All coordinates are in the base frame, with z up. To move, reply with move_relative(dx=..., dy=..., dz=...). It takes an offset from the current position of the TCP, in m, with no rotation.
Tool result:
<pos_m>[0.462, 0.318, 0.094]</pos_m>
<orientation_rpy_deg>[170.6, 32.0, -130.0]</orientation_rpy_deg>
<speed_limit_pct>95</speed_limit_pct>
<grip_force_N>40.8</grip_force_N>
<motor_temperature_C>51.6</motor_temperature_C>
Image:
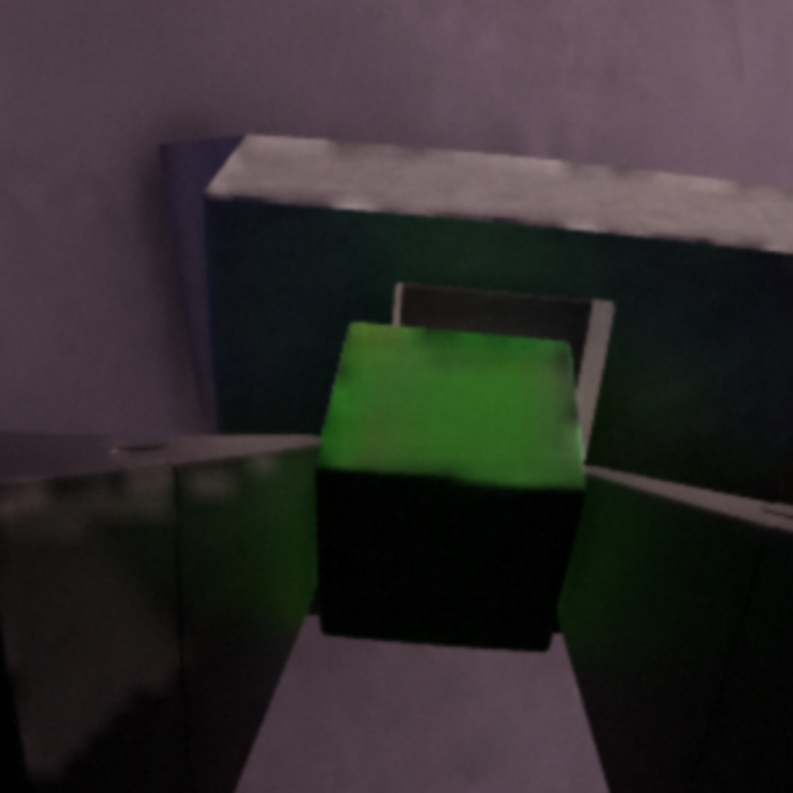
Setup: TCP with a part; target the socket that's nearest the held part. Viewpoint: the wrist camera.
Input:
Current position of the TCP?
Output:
[0.462, 0.318, 0.094]
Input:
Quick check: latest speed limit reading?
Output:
95%
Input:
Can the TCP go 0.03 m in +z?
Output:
move_relative(dx=0.000, dy=0.000, dz=0.030)
